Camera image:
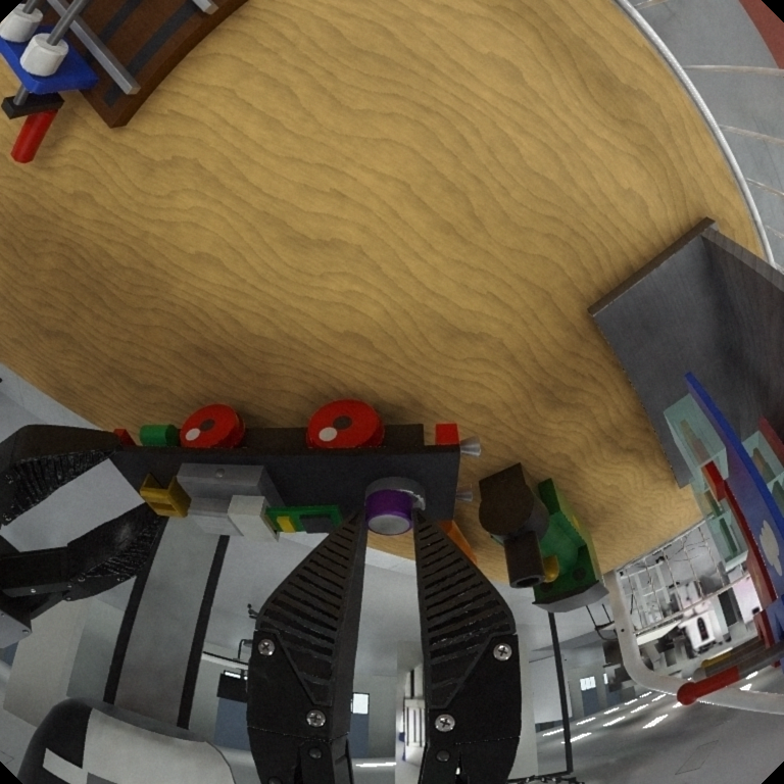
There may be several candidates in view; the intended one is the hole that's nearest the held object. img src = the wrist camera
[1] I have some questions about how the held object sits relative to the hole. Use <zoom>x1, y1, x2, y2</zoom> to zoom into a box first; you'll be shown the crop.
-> <zoom>310, 440, 440, 570</zoom>
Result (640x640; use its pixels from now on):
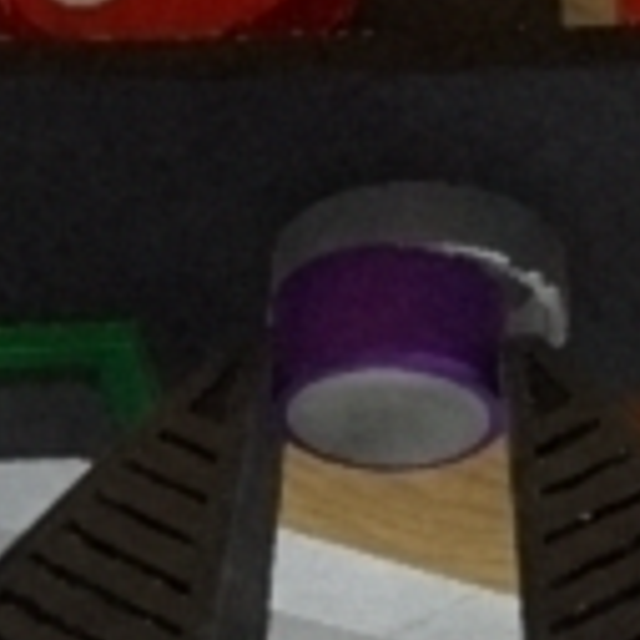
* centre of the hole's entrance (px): (418, 326)
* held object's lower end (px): (391, 305)
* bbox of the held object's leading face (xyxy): [273, 238, 511, 365]
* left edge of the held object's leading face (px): (272, 301)
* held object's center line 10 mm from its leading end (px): (388, 420)
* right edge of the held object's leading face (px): (511, 307)
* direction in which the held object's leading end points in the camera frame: [0.02, -0.65, 0.76]
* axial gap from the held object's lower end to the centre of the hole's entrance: 0.2 mm
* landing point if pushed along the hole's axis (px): (391, 303)

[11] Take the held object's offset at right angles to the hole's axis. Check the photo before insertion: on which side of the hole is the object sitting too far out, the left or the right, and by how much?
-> The left, 2.0 mm

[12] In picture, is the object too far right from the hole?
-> No

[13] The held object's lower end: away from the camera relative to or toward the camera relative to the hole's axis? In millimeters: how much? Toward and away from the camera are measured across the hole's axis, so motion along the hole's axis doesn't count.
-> 3.4 mm toward

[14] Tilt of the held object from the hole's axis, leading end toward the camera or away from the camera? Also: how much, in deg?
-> 0.4° away

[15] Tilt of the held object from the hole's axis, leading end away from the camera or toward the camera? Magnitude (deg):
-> 0.4° away
